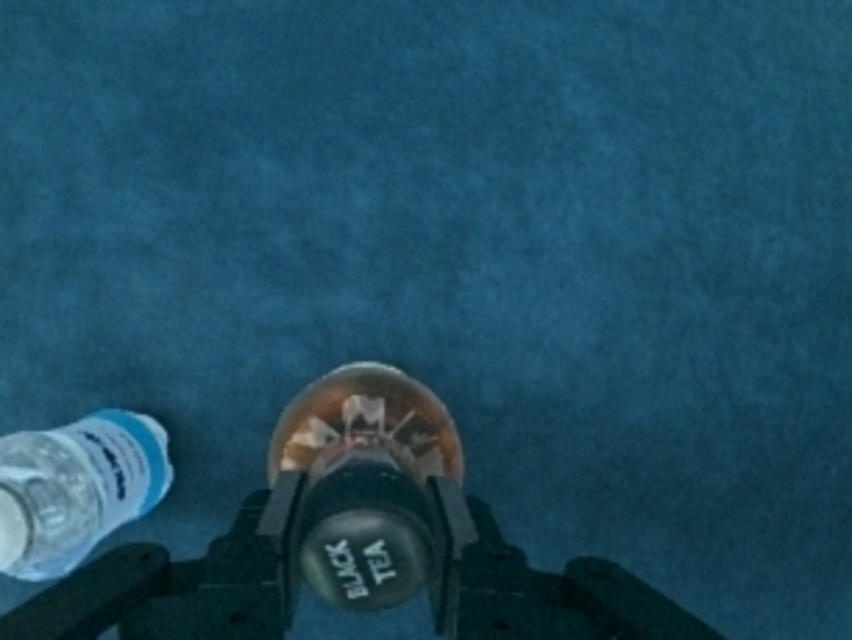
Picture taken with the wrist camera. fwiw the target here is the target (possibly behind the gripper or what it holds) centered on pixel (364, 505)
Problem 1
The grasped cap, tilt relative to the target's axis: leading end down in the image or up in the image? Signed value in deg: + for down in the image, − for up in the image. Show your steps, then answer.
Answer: Leading end at x=366, y=519
10 mm back along its center line: x=366, y=546
If it were straight, that would be at x=366, y=531
The difference has a component of 16.1 px down in the image
At about 4.47 px/mm, that's 16.1 / 4.47 = 3.6 mm
Its back end leans asin(3.6 / 10) = 21° that way, so its leading end points up in the image
Answer: -21
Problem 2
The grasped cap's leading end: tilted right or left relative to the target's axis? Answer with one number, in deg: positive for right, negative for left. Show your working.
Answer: Leading end at x=366, y=519
10 mm back along its center line: x=366, y=546
If it were straight, that would be at x=366, y=531
The difference has a component of 0.2 px left
At about 4.67 px/mm, that's 0.2 / 4.67 = 0.0 mm
Its back end leans asin(0.0 / 10) = 0° that way
Answer: 0
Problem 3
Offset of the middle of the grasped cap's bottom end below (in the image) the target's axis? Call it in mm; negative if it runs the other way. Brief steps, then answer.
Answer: Leading end at x=366, y=519, target at x=364, y=505
Gap along the axis ≈ 12.9 mm
Pushed straight on, it lands at x=366, y=506
Its miss has a component of 0.8 px down in the image
Scale that way ≈ 3.93 px/mm
Offset = 0.8 / 3.93 = 0.2 mm
Answer: 0.2
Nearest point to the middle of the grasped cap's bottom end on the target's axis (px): x=364, y=518
